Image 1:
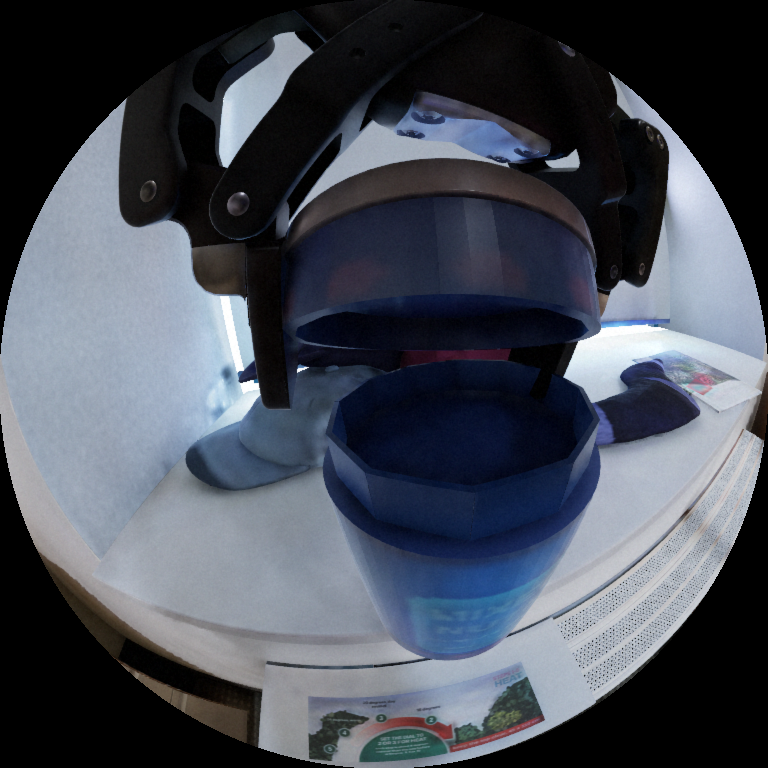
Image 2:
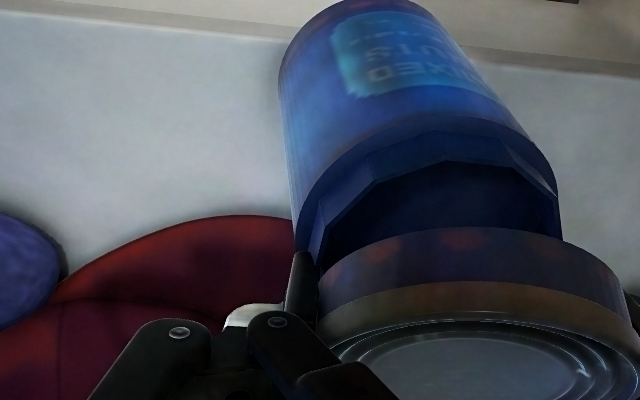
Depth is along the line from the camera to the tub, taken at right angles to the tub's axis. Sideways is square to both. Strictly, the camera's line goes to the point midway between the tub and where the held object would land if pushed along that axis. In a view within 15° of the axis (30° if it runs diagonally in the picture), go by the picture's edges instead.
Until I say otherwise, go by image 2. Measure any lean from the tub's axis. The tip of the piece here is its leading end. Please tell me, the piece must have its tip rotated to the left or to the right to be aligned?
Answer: To the left.

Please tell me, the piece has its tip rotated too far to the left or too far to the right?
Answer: Too far to the right.

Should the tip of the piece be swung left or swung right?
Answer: It should be swung left.

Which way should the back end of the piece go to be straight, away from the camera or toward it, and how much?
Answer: Toward the camera, 9 degrees.

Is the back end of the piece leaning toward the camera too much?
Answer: No

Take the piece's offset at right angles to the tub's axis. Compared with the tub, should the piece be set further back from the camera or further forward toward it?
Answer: Further forward

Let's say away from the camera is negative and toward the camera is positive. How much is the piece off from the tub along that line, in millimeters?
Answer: -5.4 mm

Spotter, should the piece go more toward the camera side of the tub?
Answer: Yes
